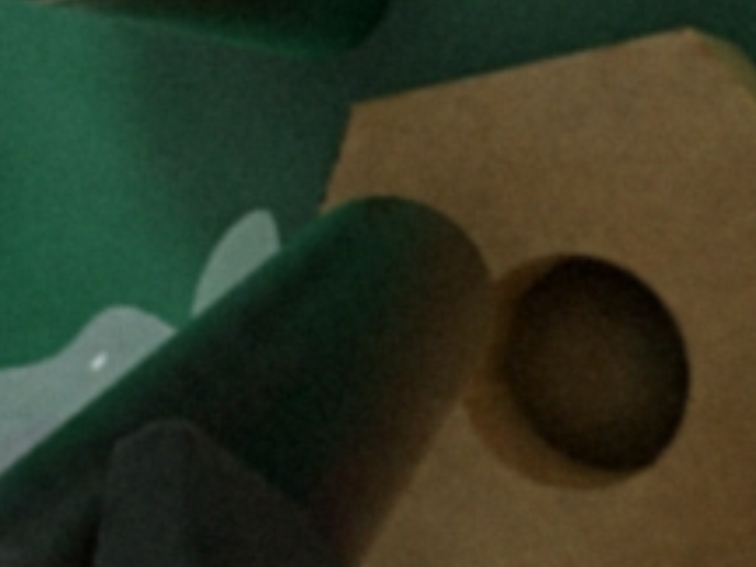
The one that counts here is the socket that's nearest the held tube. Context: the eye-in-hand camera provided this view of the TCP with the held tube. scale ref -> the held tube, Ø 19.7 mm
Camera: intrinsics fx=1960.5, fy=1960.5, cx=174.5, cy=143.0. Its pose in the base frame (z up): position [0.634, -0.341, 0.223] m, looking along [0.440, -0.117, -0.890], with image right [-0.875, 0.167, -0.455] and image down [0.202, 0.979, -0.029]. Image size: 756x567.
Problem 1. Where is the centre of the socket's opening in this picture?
(570, 372)

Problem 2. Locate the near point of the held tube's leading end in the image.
(493, 276)

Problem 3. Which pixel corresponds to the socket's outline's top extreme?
(545, 255)

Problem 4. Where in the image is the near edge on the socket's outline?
(687, 351)

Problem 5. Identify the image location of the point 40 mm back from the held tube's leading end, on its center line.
(285, 420)

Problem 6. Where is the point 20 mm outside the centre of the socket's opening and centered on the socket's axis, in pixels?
(510, 388)

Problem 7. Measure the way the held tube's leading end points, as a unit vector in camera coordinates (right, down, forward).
[0.29, -0.14, 0.95]

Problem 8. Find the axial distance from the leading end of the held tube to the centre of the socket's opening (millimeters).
27 mm

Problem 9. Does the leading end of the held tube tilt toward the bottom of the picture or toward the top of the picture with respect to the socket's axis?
up

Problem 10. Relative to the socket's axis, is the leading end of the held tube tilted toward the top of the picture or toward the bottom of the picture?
up

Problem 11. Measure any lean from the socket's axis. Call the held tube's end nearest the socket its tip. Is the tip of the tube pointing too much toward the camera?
No

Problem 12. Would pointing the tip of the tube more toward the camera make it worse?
No

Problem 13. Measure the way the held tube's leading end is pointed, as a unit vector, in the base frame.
[0.14, -0.20, -0.97]

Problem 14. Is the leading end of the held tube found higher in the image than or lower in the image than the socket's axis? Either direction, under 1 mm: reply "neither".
higher

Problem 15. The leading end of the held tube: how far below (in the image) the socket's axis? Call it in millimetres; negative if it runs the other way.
-10

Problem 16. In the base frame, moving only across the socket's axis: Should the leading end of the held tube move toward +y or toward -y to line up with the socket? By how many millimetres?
+y, 10 mm

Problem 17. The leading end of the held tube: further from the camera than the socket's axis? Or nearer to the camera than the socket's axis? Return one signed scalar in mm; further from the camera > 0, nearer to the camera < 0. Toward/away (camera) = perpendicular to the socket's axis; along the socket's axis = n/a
+7

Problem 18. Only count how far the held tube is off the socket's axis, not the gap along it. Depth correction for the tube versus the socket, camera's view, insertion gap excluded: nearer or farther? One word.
nearer

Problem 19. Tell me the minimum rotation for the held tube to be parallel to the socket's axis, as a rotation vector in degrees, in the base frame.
[12, 8, 0]
